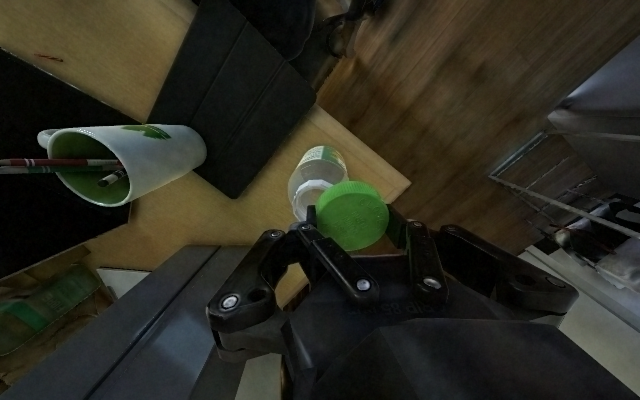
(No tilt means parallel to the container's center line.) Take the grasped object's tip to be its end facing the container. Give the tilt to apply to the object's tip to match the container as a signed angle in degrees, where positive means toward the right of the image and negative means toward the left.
+6°

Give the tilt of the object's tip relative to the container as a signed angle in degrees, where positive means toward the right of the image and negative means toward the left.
-6°

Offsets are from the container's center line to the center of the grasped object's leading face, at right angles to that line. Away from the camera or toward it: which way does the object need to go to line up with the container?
away

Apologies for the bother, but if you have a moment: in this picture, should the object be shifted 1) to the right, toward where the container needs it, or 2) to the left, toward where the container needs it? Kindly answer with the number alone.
2

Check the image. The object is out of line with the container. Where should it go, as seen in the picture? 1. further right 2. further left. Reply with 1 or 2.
2

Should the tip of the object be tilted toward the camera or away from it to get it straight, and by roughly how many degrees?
Away from the camera, 7°

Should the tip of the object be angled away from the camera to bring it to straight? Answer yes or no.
yes
